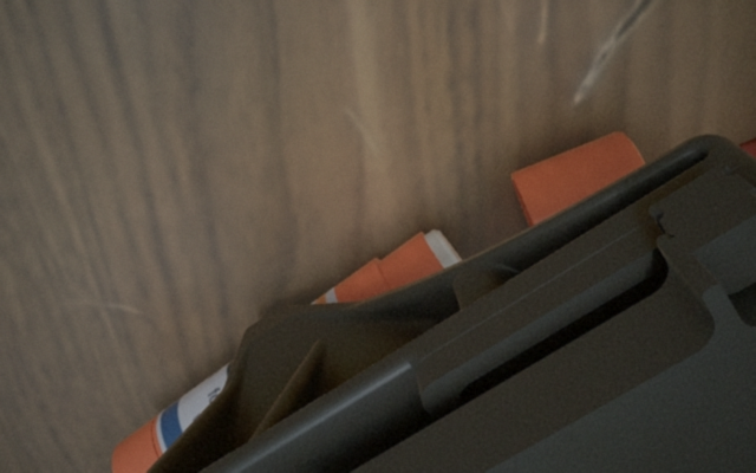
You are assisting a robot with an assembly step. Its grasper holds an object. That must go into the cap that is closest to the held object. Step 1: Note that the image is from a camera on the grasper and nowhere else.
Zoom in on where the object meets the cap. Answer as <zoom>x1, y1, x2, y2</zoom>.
<zoom>380, 100, 620, 340</zoom>
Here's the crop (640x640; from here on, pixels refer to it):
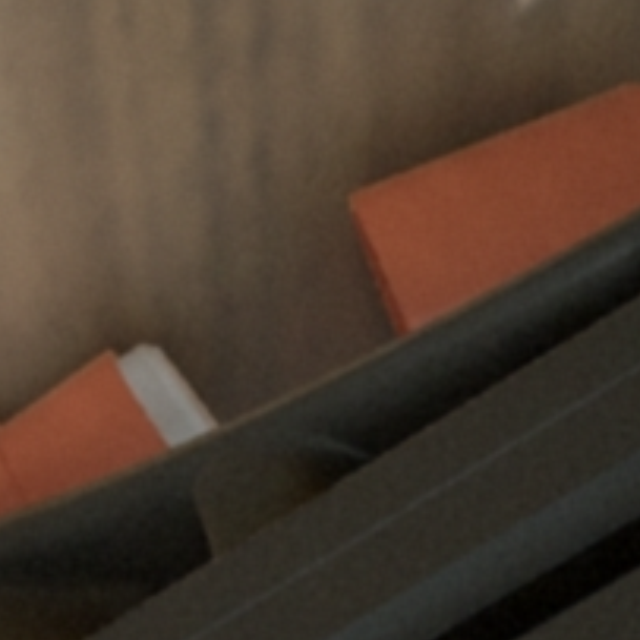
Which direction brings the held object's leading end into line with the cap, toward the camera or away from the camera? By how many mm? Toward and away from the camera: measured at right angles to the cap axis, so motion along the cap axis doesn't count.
Can't tell exactly from this view: somewhere between 13 mm toward and 12 mm away. I'd look again from closer, or from another side.
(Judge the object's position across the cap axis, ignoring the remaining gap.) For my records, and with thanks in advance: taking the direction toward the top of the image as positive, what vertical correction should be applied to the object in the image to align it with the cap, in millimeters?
+2 mm
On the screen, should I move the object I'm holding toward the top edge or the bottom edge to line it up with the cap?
top
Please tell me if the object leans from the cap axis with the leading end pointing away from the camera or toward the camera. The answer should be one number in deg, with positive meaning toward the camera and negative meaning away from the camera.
-1
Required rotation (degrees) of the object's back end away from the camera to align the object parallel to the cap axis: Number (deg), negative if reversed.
1
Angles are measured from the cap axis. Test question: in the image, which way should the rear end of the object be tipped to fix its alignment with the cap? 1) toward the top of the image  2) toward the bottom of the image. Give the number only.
1
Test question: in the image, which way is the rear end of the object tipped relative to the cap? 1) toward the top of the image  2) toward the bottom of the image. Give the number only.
2
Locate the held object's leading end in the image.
(219, 434)
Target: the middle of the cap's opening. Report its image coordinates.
(404, 336)
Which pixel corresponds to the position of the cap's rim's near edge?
(410, 333)
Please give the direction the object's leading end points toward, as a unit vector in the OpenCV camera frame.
[0.81, -0.58, -0.11]
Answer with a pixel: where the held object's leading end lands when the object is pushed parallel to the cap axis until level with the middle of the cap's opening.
(412, 358)
